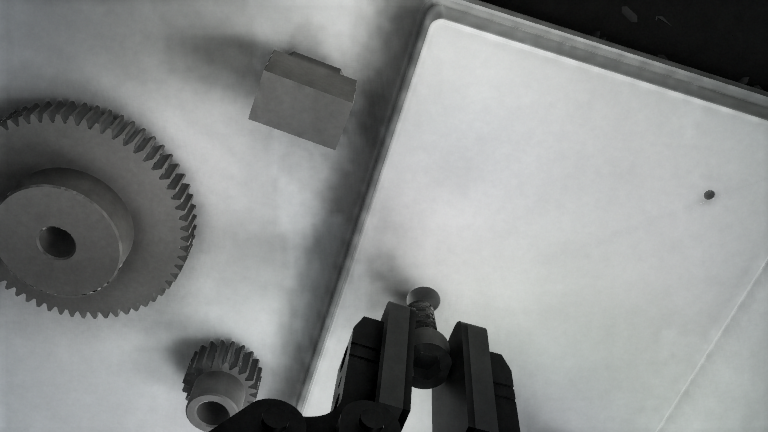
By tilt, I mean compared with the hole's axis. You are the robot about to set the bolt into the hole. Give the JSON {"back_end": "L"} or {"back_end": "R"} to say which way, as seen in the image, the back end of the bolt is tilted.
{"back_end": "R"}

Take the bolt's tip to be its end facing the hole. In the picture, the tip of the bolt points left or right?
left

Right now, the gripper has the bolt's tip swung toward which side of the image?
Left

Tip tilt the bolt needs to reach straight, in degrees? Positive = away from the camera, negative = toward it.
-9°

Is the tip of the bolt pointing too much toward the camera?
No

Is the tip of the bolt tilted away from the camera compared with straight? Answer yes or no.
yes

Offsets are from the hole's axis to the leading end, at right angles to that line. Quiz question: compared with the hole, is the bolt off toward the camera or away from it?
Away from it

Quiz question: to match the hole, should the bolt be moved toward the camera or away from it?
Toward it

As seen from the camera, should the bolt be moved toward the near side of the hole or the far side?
near

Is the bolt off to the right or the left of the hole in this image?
The left

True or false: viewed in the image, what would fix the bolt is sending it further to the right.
True

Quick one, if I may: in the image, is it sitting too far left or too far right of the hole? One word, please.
left
